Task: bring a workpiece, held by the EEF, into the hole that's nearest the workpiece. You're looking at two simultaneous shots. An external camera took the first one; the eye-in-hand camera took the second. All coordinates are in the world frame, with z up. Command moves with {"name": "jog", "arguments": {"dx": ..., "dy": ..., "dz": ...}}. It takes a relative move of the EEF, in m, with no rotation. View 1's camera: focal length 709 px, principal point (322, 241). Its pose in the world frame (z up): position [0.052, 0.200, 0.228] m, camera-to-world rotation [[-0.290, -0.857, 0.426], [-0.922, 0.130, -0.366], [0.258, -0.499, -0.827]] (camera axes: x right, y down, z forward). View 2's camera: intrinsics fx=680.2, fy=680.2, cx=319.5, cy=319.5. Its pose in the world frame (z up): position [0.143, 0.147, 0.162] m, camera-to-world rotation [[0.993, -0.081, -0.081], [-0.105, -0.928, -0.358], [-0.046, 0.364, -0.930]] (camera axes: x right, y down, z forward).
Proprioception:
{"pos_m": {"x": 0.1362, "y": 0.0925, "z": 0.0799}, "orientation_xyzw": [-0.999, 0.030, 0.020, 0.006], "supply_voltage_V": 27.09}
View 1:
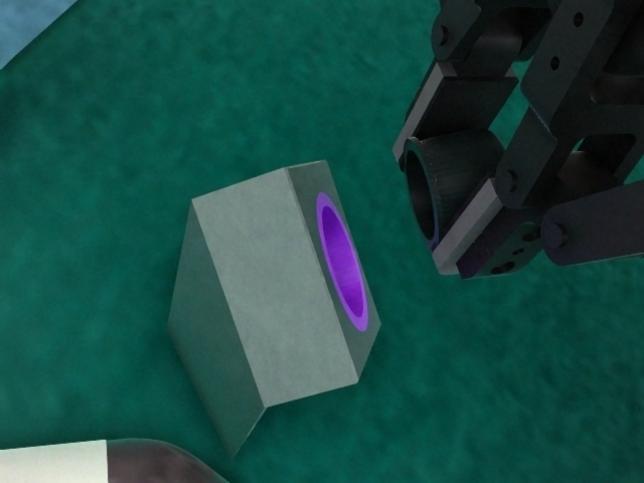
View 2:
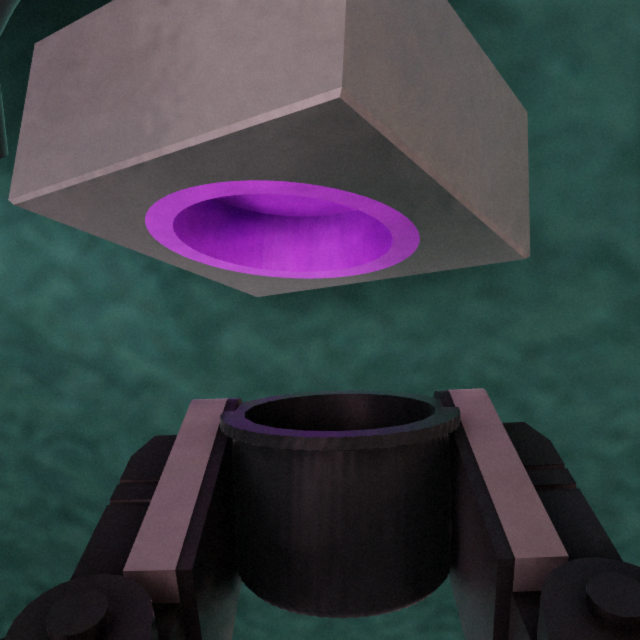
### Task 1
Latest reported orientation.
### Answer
[-0.999, 0.030, 0.020, 0.006]
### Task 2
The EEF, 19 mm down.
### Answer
{"name": "jog", "arguments": {"dx": 0.0000, "dy": 0.0000, "dz": -0.0190}}
